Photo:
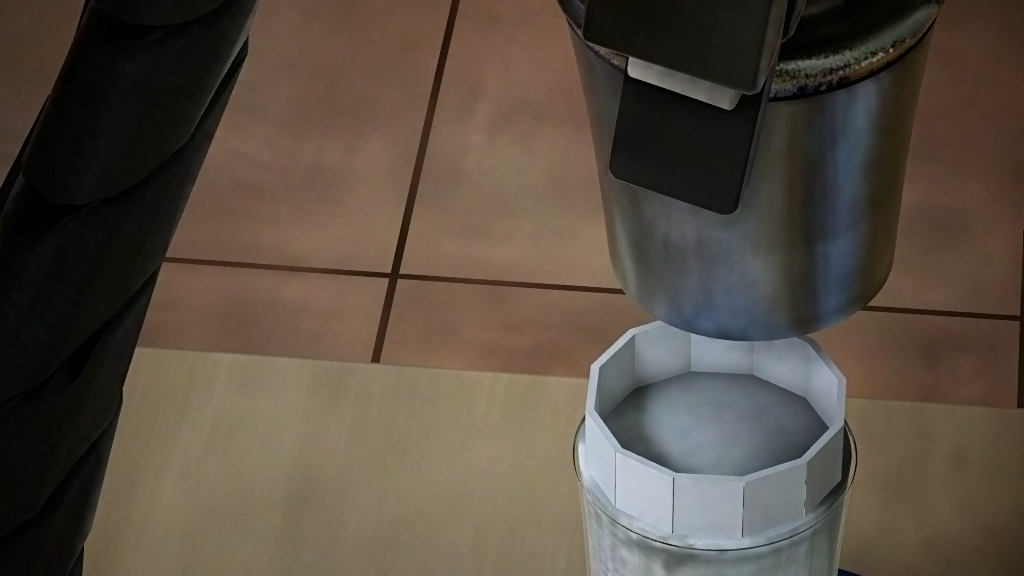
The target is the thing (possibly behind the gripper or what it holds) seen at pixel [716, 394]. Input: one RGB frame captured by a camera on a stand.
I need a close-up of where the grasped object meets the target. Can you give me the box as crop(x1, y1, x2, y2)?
crop(524, 76, 1024, 576)
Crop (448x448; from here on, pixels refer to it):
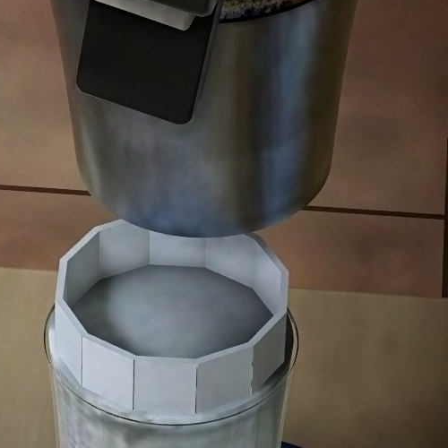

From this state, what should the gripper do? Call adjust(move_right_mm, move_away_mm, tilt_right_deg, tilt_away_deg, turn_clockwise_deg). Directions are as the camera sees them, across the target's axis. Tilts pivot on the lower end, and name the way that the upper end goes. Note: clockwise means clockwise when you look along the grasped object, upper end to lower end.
adjust(-5.1, -22.7, 2, 0, 0)
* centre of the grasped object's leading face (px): (203, 156)
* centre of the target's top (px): (172, 285)
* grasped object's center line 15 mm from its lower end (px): (203, 93)
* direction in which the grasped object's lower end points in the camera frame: [0.04, 0.77, 0.63]
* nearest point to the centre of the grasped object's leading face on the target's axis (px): (174, 233)
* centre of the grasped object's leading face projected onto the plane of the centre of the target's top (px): (202, 208)
